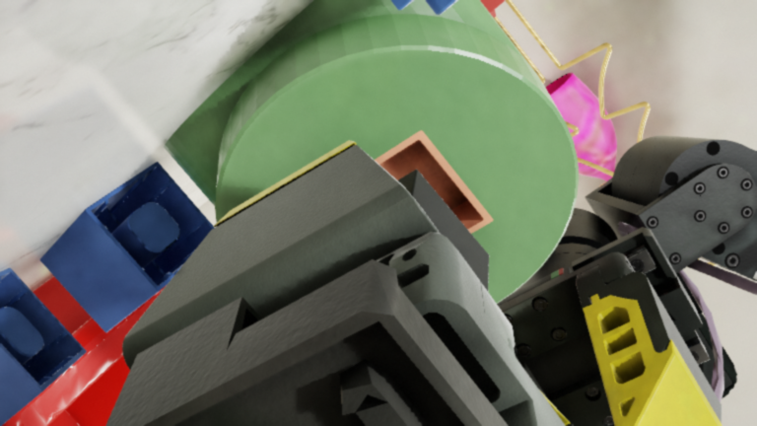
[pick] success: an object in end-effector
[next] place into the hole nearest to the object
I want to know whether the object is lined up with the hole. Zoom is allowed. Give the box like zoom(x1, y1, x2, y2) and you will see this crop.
zoom(260, 70, 560, 370)
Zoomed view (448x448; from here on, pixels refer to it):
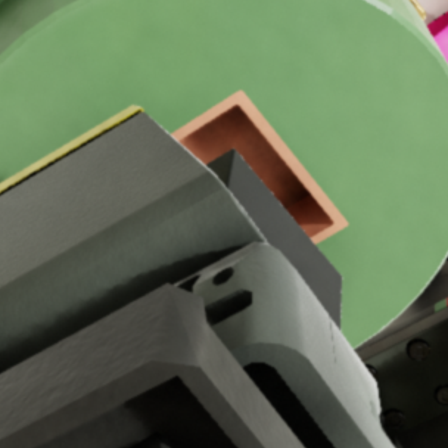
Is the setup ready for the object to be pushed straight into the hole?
Not yet. Swing the object's rear end 13.3 deg to the right and 6.7 deg away from the viewer, pivoting on its leading end. Twist it 4.0 deg clockwise, as seen from its rear end. Then push it straight in.
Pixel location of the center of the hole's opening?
(209, 214)
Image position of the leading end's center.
(216, 255)
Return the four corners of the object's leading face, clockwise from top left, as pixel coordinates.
(90, 233), (234, 147), (343, 277), (200, 350)
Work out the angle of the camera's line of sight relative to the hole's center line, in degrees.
39.4
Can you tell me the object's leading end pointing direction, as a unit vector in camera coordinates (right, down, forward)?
[0.14, -0.56, 0.82]
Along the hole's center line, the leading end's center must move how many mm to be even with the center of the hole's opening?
11.2 mm
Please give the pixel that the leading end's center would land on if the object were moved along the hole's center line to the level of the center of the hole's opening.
(207, 215)
